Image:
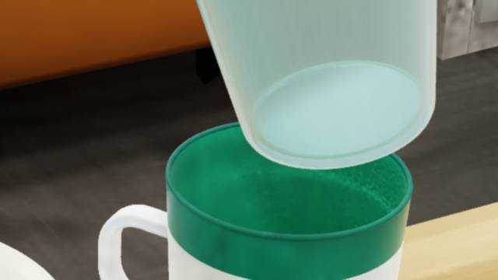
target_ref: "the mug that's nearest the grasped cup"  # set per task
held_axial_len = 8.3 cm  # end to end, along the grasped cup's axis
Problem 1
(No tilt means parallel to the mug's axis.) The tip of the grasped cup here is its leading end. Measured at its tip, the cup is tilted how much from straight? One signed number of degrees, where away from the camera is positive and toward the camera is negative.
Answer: +6.6°
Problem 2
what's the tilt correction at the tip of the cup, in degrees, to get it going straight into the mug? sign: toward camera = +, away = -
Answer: +6.6°
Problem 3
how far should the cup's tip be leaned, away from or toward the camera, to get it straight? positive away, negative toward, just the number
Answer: -6.6°
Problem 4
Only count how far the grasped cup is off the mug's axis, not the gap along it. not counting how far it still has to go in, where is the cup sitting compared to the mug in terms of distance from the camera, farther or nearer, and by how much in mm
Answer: nearer, 16.8 mm
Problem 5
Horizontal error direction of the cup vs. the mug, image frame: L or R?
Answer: R
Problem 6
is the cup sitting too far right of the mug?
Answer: yes
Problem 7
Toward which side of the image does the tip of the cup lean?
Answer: Right
